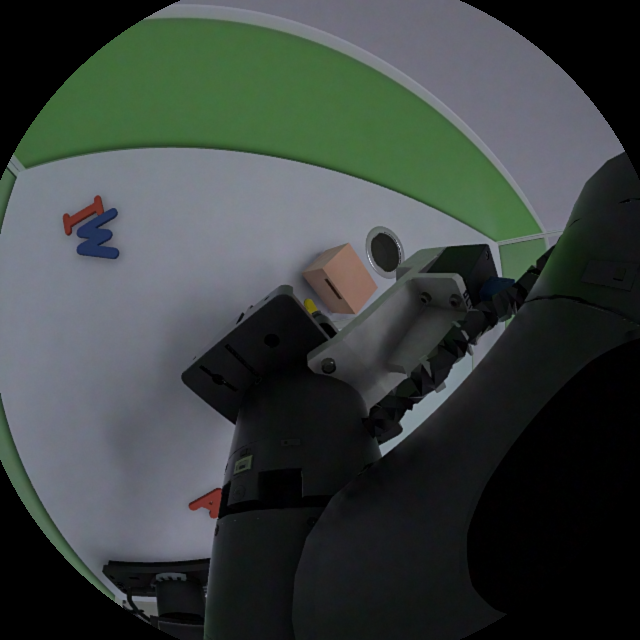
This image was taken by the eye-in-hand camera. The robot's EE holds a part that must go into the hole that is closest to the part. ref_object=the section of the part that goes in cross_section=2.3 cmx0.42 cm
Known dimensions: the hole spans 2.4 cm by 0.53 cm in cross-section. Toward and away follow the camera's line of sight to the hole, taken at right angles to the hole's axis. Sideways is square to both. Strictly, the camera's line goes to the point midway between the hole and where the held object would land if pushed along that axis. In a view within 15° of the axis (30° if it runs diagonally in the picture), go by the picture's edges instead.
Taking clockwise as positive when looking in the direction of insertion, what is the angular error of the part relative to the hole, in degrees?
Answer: 18°
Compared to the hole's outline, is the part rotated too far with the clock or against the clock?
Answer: with
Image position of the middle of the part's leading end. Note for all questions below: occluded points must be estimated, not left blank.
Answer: x=315, y=306
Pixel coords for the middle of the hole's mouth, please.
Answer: x=333, y=289
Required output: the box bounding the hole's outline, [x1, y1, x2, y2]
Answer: [323, 278, 342, 299]
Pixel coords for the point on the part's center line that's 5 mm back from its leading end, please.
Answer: x=311, y=311
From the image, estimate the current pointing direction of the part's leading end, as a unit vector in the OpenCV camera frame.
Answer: [0.63, -0.70, 0.35]
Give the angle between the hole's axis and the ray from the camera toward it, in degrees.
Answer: 62 deg
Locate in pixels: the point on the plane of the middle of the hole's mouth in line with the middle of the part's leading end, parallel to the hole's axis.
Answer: x=332, y=288
